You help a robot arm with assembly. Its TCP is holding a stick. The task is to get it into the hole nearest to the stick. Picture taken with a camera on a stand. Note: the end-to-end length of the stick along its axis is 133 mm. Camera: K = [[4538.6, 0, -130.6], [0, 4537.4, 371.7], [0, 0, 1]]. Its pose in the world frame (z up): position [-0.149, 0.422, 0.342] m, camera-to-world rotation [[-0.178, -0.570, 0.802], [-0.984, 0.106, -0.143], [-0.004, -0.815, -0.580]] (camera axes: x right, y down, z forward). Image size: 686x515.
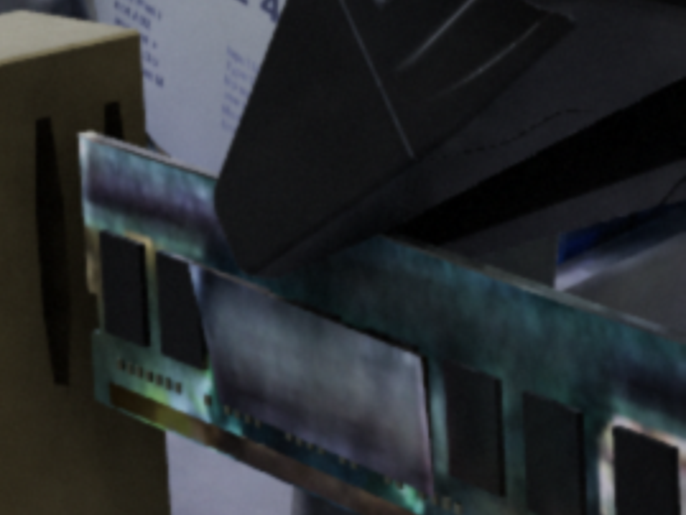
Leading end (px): (92, 266)
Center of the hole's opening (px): (52, 254)
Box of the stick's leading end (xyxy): [78, 131, 106, 400]
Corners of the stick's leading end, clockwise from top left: (78, 133), (90, 131), (106, 397), (94, 400)
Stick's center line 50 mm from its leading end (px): (319, 356)
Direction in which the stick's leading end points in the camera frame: [-0.42, -0.20, 0.89]
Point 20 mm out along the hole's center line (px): (166, 280)

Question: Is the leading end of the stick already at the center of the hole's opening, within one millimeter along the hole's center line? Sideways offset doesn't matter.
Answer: No
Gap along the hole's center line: 6.9 mm
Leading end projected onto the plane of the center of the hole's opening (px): (54, 257)

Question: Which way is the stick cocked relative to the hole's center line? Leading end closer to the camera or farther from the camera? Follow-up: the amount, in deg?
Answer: Farther, 10 degrees

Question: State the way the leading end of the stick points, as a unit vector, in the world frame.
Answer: [0.90, 0.26, -0.35]

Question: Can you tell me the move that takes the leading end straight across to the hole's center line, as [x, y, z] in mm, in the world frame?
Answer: [0.1, 0.1, 0.4]

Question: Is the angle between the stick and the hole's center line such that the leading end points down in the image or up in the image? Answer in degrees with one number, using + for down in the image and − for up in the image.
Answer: -4
